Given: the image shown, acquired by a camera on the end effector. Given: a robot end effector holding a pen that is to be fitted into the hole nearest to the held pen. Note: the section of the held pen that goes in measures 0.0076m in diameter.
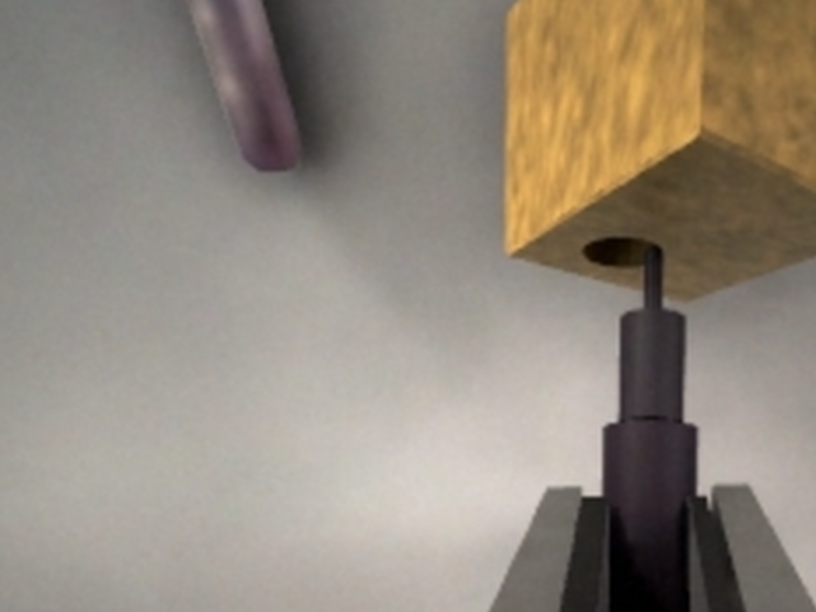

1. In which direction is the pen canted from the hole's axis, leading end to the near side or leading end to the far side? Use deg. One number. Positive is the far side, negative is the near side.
2

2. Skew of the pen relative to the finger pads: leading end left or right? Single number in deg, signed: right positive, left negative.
2

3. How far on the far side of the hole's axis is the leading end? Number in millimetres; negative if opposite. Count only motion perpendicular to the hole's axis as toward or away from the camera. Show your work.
Leading end at [654, 245], hole at [622, 253]
Gap along the axis ≈ 1.0 mm
Pushed straight in, it lands at [654, 236]
Its miss has a component of 17.7 px to the near side
Scale that way ≈ 3.33 px/mm
Offset = 17.7 / 3.33 = 5.3 mm
Answer: -5.3

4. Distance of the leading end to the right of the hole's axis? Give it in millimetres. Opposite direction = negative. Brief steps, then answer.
Leading end at [654, 245], hole at [622, 253]
Gap along the axis ≈ 1.0 mm
Pushed straight in, it lands at [654, 236]
Its miss has a component of 31.2 px right
Scale that way ≈ 8.47 px/mm
Offset = 31.2 / 8.47 = 3.7 mm
Answer: 3.7

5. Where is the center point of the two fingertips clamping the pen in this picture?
[647, 542]

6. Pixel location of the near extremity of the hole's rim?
[622, 237]

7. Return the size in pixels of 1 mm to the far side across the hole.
3.1

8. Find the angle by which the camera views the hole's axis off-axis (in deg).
70°
